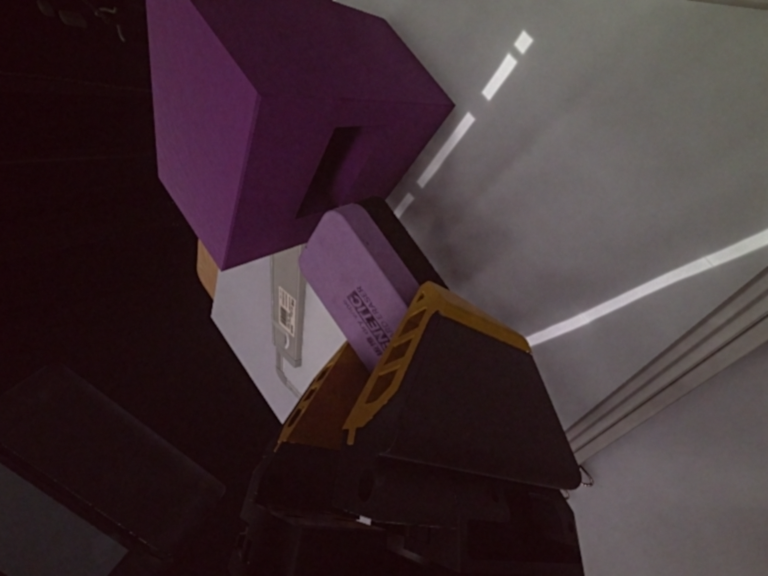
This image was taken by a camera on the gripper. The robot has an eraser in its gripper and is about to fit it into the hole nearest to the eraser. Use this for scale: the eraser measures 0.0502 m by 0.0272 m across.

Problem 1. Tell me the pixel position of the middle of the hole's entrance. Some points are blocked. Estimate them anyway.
(337, 175)
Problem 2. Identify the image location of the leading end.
(331, 226)
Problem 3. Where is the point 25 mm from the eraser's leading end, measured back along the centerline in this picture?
(361, 269)
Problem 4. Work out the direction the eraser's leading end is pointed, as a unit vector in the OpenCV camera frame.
[-0.58, -0.81, 0.06]
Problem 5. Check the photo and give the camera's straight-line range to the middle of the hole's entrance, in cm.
14.2 cm
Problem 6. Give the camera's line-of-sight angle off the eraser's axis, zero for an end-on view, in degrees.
72 deg
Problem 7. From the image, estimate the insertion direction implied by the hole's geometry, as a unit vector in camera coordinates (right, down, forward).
[-0.58, -0.80, 0.11]
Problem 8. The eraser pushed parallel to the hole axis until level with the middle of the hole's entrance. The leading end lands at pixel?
(316, 206)
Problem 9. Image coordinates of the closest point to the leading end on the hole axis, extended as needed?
(353, 197)
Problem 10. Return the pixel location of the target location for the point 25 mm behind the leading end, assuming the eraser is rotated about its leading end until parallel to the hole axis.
(362, 268)
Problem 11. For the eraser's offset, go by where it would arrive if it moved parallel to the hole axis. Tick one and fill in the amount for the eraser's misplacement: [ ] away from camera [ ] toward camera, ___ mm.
Away from camera, 11 mm
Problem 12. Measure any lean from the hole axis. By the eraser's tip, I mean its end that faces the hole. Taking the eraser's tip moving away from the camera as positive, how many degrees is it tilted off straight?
-3°
